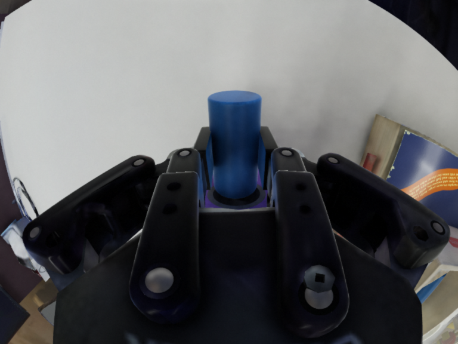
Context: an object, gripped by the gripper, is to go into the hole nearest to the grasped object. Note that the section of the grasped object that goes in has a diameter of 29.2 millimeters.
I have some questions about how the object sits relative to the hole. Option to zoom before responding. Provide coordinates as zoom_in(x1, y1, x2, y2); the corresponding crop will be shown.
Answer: zoom_in(150, 90, 310, 250)
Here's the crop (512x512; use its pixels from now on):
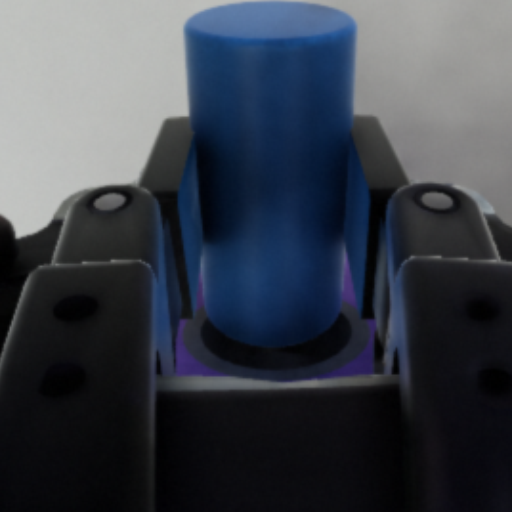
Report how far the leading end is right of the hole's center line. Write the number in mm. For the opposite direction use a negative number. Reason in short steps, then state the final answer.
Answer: Leading end at (273, 302), hole at (276, 328)
Gap along the axis ≈ 3.6 mm
Pushed straight in, it lands at (273, 317)
Its miss has a component of 2.8 px left
Scale that way ≈ 4.74 px/mm
Offset = 2.8 / 4.74 = 0.6 mm
=> -0.6
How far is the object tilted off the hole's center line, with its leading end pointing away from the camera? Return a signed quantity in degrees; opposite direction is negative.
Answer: 12
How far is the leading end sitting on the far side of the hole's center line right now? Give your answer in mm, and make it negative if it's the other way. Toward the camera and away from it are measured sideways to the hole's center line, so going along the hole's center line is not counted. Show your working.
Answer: Leading end at (273, 302), hole at (276, 328)
Gap along the axis ≈ 3.6 mm
Pushed straight in, it lands at (273, 317)
Its miss has a component of 11.1 px farther from the camera
Scale that way ≈ 2.28 px/mm
Offset = 11.1 / 2.28 = 4.9 mm
=> 4.9
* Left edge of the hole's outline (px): (200, 329)
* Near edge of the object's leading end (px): (273, 349)
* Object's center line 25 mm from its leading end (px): (272, 200)
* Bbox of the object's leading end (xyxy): [204, 262, 341, 349]
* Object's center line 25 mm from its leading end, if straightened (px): (271, 189)
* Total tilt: 12 degrees
